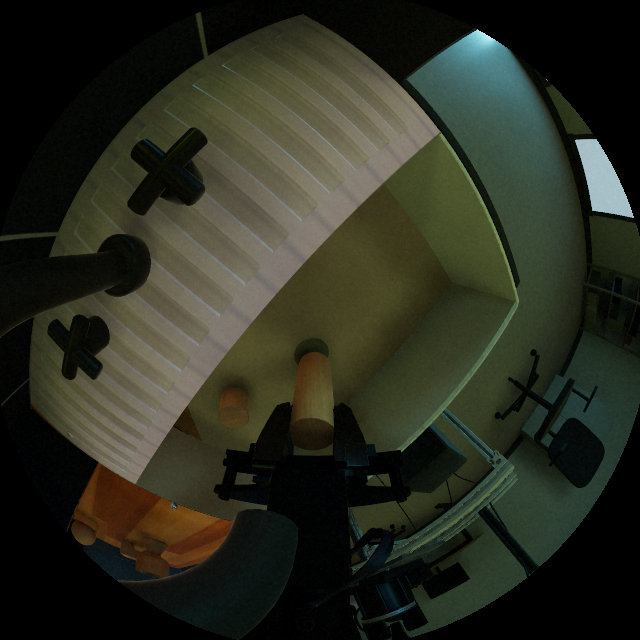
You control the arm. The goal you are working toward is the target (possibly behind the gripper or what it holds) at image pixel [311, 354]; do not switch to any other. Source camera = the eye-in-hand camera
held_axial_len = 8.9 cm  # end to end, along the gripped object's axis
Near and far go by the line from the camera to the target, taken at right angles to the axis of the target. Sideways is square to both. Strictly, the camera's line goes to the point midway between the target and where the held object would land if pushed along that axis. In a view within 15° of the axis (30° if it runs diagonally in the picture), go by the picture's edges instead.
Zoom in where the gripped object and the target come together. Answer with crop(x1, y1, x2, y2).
crop(260, 330, 390, 460)
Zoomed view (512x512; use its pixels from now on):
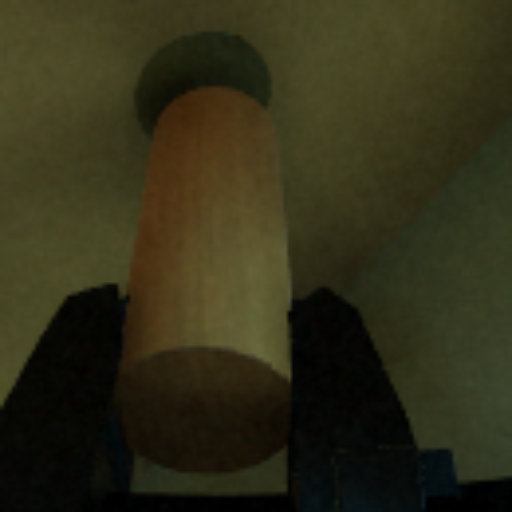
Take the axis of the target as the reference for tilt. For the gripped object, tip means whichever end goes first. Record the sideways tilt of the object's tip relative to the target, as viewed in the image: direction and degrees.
Right, 13°
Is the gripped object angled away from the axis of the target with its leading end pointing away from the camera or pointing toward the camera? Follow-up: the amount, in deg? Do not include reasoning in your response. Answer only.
7° away
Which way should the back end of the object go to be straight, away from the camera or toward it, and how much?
Away from the camera, 7 degrees.
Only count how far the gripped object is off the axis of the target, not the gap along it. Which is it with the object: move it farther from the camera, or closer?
Move it closer to the camera, 6.0 mm.
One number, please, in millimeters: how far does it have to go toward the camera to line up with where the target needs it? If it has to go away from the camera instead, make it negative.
+6.0 mm
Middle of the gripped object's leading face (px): (215, 141)
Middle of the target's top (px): (204, 96)
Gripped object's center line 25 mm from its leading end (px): (212, 197)
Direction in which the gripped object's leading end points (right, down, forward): [0.00, -0.29, 0.96]
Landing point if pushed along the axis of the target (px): (204, 120)
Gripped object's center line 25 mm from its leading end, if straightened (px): (243, 198)
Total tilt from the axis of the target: 15°
